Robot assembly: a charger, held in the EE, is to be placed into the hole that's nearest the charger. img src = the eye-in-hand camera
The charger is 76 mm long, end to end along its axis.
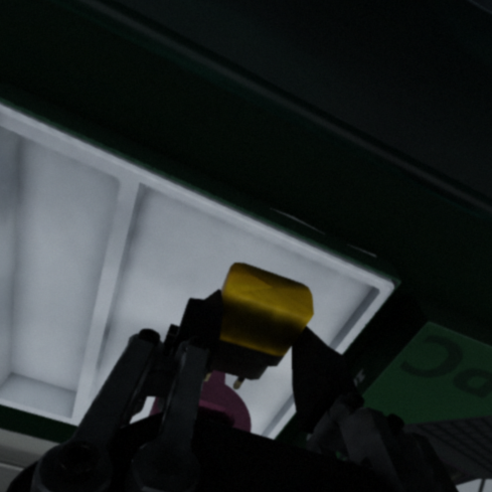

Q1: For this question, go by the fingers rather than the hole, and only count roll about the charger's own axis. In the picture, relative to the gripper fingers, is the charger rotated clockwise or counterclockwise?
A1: It's rotated counterclockwise.

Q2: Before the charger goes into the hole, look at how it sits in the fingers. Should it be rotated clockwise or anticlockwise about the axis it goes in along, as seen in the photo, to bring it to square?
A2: It should be rotated clockwise.

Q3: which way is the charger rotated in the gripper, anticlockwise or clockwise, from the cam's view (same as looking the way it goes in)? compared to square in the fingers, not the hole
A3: anticlockwise

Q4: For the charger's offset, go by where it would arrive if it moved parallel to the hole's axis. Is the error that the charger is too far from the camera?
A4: No

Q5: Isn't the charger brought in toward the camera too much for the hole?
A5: Yes

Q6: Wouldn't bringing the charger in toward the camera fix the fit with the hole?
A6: No

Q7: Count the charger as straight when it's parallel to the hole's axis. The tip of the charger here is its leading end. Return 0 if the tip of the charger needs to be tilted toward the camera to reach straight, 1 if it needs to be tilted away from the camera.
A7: 0

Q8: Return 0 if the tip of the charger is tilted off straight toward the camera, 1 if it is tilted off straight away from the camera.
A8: 1

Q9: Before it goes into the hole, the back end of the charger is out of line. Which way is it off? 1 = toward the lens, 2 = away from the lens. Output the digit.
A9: 1
